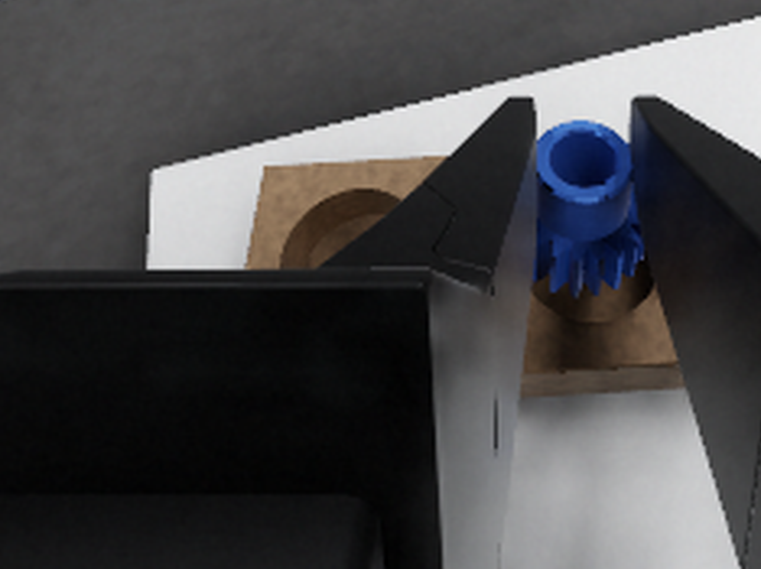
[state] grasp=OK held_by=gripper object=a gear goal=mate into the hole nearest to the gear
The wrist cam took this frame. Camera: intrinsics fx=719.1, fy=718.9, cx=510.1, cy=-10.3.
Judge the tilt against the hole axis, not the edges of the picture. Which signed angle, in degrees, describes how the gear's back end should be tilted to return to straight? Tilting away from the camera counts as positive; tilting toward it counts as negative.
-12°
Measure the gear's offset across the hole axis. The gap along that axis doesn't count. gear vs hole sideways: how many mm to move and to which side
1.9 mm, right
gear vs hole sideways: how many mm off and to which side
1.9 mm, left
